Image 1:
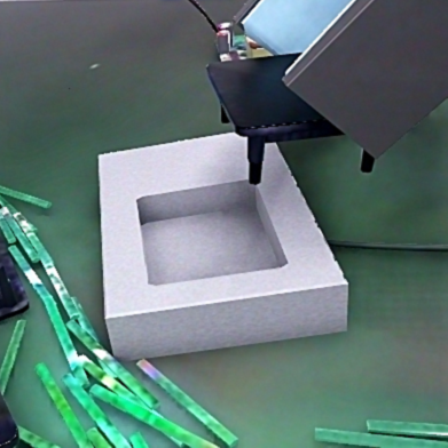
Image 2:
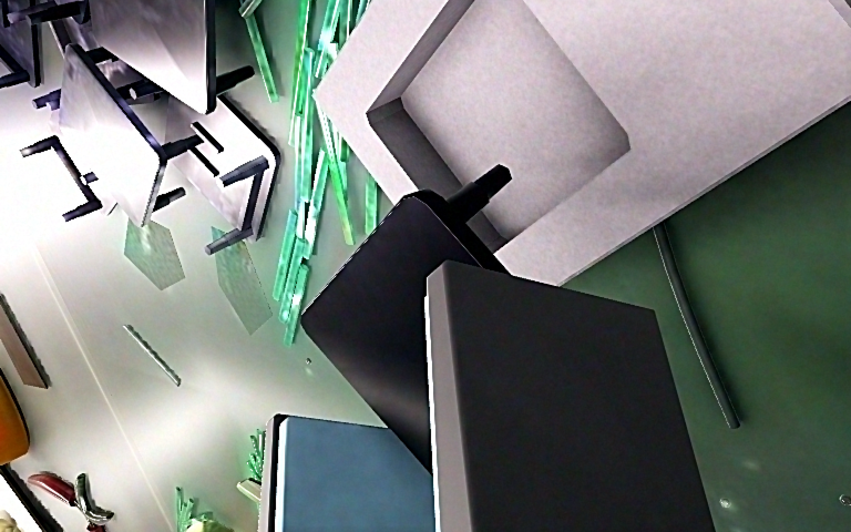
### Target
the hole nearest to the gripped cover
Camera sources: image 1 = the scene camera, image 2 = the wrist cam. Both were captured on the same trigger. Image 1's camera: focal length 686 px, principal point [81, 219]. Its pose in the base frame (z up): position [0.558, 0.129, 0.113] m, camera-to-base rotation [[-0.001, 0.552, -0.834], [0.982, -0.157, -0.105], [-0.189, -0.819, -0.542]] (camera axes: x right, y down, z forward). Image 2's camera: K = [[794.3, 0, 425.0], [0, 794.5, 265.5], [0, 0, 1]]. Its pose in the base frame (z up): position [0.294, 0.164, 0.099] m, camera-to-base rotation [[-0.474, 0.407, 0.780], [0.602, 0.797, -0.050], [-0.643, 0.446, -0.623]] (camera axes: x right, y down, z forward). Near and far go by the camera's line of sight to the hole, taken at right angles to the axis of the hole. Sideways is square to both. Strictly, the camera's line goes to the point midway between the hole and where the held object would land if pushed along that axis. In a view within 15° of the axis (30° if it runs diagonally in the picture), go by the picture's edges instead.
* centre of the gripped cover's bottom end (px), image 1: [290, 143]
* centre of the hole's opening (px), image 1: [205, 228]
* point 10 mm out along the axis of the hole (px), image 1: [201, 200]
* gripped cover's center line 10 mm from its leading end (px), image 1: [293, 110]
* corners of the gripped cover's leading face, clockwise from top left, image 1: [220, 119], [325, 107], [375, 172], [249, 185]
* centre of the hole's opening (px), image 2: [480, 128]
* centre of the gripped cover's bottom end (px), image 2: [501, 302]
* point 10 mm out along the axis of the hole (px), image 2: [445, 148]
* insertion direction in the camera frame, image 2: [0.64, -0.45, 0.62]
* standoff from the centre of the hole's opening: 23 mm
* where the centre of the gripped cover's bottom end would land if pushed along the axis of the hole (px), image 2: [577, 240]
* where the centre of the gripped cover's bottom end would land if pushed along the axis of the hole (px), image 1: [292, 210]
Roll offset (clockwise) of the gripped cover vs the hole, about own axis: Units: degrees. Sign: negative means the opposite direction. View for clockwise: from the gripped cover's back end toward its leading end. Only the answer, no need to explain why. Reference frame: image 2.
-1.3
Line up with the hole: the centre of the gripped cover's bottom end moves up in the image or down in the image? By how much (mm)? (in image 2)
26 mm up
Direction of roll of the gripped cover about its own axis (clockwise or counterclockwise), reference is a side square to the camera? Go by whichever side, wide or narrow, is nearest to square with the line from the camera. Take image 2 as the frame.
clockwise
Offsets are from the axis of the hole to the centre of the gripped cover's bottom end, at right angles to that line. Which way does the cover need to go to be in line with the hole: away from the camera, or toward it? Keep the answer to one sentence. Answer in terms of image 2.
It needs to go away from the camera.
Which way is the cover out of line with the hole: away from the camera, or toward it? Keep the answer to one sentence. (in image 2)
It is out of line toward the camera.
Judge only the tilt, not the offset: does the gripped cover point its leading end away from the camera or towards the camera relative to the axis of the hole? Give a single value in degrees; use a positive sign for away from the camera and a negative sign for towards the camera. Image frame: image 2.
0.4
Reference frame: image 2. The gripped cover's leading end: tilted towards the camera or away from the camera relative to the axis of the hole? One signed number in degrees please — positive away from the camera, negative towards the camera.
0.4
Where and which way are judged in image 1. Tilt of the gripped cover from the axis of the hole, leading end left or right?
left
